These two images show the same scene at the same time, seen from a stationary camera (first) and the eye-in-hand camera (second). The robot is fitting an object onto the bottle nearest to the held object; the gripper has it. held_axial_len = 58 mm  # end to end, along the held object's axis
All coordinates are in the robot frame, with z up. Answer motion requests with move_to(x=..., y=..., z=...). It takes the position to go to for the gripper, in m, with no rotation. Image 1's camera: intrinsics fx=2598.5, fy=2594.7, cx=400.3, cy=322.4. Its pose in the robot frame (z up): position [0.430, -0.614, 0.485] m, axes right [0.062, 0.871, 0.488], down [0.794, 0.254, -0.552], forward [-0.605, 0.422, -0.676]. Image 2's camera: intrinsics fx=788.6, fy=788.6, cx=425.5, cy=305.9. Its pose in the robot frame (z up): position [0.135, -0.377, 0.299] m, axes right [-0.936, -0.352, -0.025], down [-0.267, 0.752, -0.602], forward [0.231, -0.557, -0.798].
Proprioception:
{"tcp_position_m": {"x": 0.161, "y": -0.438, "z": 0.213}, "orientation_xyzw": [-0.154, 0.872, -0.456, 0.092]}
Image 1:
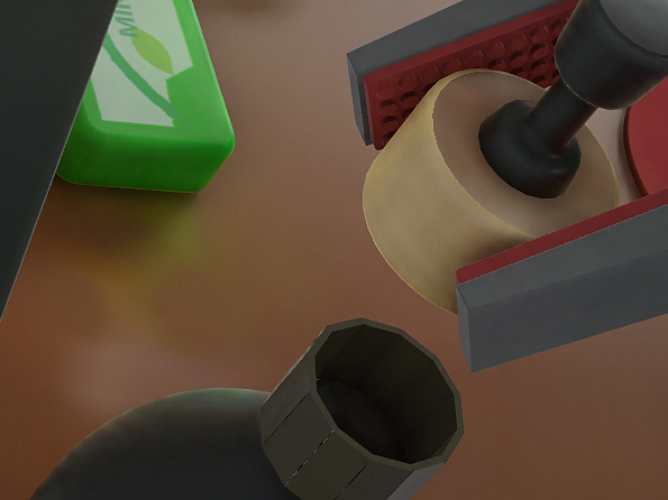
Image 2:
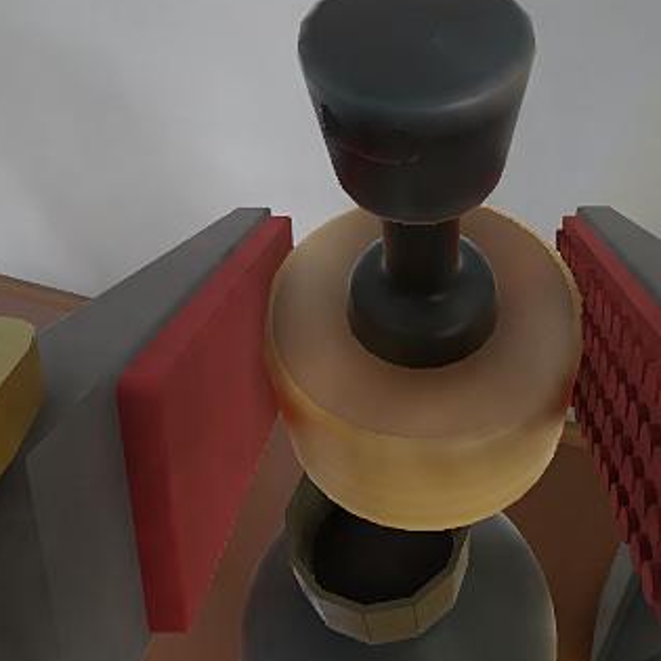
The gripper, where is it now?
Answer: {"x": 0.161, "y": -0.438, "z": 0.213}
